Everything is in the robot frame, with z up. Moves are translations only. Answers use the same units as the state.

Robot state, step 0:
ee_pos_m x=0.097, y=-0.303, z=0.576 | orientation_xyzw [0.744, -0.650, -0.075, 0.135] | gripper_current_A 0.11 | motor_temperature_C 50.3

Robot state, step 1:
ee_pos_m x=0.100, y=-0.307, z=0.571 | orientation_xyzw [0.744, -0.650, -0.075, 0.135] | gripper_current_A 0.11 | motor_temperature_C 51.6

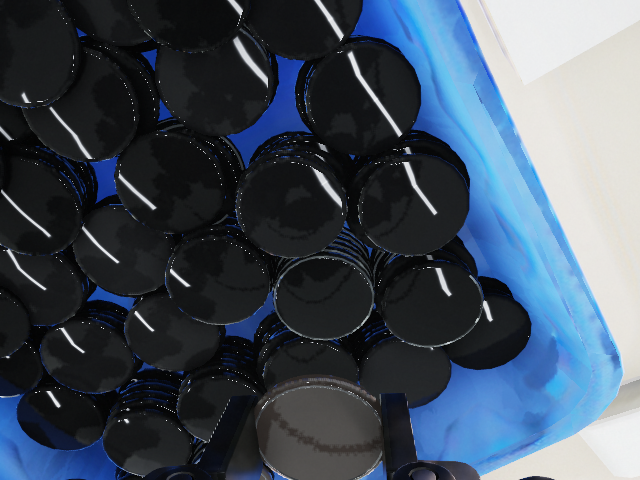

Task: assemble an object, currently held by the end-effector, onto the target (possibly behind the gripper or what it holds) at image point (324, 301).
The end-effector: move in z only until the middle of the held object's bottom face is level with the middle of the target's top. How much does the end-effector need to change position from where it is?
x=0.000, y=0.000, z=-0.062

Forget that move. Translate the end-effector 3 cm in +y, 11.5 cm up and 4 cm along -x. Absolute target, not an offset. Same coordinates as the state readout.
x=0.060, y=-0.277, z=0.686

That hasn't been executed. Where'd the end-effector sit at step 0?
x=0.097, y=-0.303, z=0.576
